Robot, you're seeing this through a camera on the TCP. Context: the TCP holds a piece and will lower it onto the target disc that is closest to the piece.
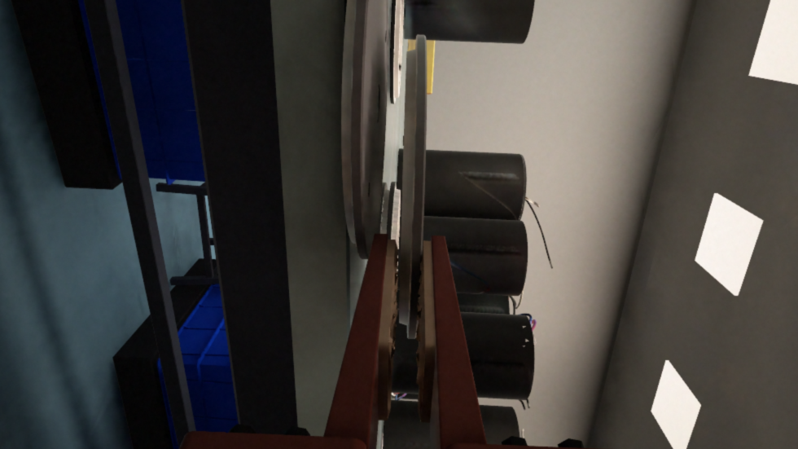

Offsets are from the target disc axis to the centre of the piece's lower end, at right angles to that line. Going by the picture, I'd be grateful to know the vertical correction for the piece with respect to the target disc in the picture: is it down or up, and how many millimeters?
Up, 26.2 mm
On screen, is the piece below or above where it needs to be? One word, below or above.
below
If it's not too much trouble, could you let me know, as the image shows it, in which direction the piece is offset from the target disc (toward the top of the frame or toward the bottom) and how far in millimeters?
Toward the bottom of the frame, 26.2 mm
